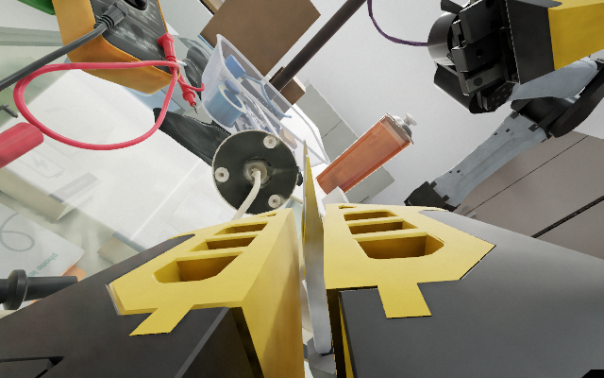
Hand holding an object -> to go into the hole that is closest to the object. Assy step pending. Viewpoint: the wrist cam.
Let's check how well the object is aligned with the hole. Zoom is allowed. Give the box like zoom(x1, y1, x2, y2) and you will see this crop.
zoom(290, 278, 390, 378)
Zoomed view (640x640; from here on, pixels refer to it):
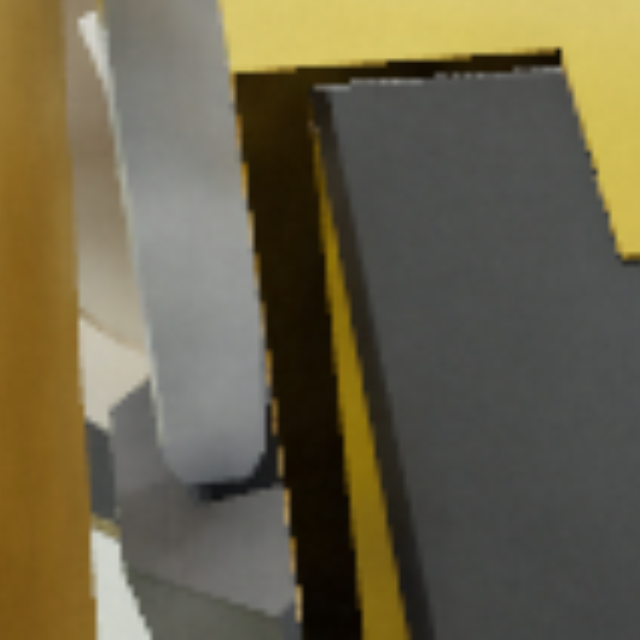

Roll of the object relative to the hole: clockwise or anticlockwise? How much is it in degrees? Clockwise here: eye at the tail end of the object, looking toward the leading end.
clockwise, 2 degrees

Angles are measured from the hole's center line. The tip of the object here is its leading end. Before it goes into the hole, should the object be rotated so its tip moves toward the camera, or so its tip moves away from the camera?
It should be rotated so its tip moves toward the camera.

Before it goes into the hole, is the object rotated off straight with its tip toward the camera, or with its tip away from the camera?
It's rotated with its tip away from the camera.

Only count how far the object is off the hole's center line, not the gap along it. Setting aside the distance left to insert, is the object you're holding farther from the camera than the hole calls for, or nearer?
Nearer

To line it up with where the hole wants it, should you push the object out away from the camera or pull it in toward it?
Push out

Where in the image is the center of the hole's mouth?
(249, 449)

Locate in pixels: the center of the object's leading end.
(213, 458)

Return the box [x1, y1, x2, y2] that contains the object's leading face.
[167, 432, 260, 485]

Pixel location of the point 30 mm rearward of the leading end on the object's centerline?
(183, 137)

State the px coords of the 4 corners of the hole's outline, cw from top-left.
(178, 426), (308, 393), (325, 474), (188, 508)

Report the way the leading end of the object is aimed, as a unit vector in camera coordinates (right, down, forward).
[0.09, 0.87, 0.48]

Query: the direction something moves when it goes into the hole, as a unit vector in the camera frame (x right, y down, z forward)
[0.27, 0.88, 0.39]

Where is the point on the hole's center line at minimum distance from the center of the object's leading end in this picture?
(242, 429)

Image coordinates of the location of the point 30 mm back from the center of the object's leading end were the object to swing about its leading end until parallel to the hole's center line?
(85, 112)
